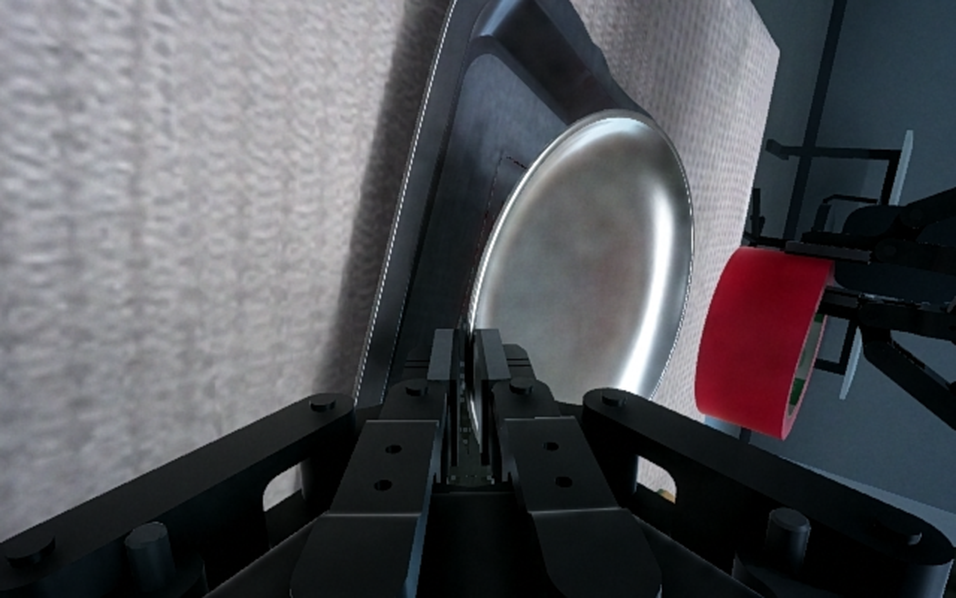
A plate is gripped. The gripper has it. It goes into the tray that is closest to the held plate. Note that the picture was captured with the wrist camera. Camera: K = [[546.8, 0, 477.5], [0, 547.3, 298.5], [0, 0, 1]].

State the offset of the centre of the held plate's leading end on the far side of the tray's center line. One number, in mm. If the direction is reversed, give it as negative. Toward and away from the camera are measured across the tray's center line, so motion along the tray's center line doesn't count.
-13
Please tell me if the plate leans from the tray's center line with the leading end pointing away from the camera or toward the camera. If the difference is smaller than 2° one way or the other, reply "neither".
away
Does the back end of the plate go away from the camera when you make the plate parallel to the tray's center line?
yes
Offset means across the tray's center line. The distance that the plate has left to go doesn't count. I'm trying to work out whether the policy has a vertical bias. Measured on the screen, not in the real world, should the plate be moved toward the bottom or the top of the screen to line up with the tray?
Bottom
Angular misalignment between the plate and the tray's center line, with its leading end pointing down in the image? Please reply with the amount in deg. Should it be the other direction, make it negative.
-2
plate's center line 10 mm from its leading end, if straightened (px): (600, 308)
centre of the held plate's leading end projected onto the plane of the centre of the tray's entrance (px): (531, 291)
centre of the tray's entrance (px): (531, 355)
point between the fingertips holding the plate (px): (467, 370)
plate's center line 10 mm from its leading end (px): (599, 308)
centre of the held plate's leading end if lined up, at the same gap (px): (574, 368)
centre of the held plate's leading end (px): (576, 302)
